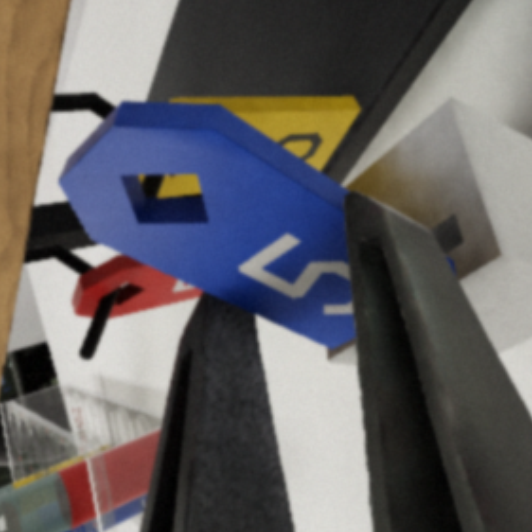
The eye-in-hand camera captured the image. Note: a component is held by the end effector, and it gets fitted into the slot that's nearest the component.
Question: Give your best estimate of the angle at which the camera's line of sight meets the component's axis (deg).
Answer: 49
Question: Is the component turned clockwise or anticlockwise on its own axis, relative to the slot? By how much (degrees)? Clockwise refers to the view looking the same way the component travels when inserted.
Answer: 1° anticlockwise
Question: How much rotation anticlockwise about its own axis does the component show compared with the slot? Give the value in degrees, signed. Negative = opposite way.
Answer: 1
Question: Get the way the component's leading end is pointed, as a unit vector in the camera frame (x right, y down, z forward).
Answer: [0.69, 0.48, 0.54]
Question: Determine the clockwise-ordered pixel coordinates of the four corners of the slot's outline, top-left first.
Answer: (349, 286), (455, 213), (463, 242), (353, 313)
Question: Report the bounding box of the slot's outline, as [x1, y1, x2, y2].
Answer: [349, 213, 463, 313]
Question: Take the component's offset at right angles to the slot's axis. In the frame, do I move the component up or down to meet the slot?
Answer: up
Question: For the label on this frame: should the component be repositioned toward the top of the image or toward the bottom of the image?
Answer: Top
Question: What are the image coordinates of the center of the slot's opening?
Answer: (401, 266)
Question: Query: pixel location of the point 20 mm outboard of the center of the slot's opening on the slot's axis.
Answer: (319, 244)
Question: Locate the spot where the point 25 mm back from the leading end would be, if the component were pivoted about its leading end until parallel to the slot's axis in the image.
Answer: (272, 283)
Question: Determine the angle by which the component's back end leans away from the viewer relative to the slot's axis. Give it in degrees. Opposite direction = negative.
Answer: 0
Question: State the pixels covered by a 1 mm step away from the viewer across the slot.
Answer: 3.5
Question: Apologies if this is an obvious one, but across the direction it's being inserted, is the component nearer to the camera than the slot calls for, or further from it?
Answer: nearer
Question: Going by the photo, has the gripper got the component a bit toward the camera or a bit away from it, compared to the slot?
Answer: A bit toward the camera, 5 mm.
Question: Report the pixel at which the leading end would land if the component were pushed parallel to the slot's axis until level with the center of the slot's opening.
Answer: (411, 312)
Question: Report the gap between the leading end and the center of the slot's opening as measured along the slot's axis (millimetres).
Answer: 5
